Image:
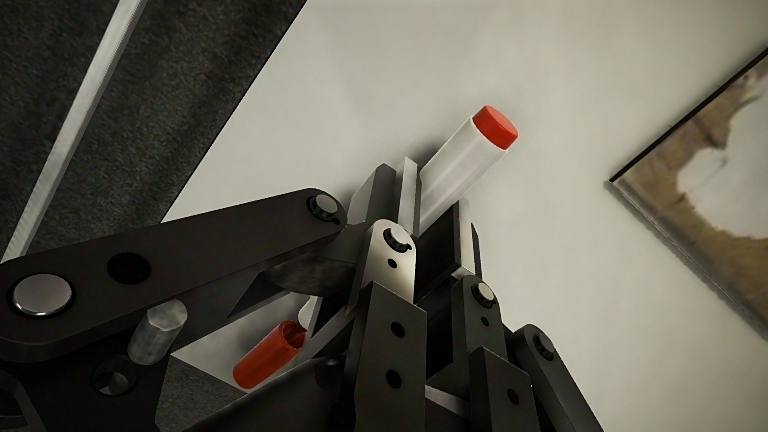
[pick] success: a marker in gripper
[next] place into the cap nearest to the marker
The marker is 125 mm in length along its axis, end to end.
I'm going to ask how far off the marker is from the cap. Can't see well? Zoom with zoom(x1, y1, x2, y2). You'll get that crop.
zoom(250, 300, 350, 400)
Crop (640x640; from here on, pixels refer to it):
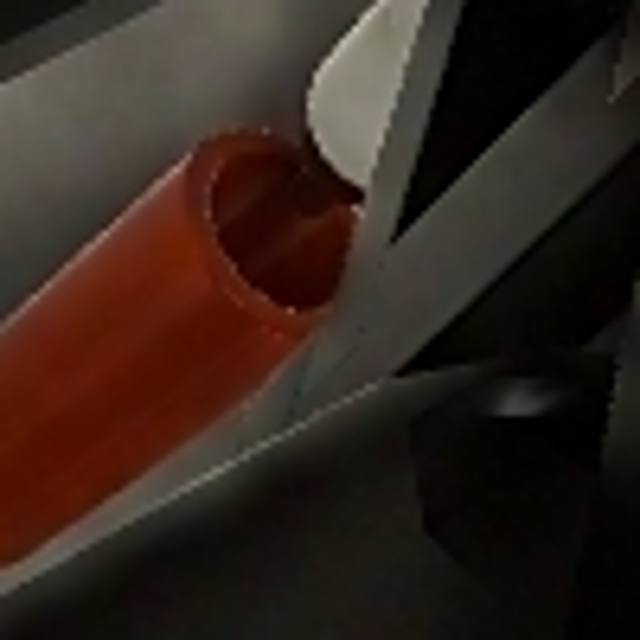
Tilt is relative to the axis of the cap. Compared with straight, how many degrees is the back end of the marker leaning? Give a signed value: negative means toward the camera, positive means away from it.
-12°
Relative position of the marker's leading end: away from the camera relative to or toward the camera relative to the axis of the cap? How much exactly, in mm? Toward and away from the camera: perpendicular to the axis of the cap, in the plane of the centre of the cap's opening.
Toward, 1.6 mm
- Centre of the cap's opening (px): (283, 229)
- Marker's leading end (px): (294, 213)
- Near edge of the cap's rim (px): (237, 266)
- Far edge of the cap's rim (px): (326, 194)
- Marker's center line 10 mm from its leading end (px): (364, 140)
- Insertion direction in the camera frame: [-0.71, 0.61, 0.34]
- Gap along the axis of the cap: 2.8 mm
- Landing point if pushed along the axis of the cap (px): (268, 234)
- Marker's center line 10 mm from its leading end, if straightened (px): (390, 136)
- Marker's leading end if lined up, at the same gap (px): (309, 208)
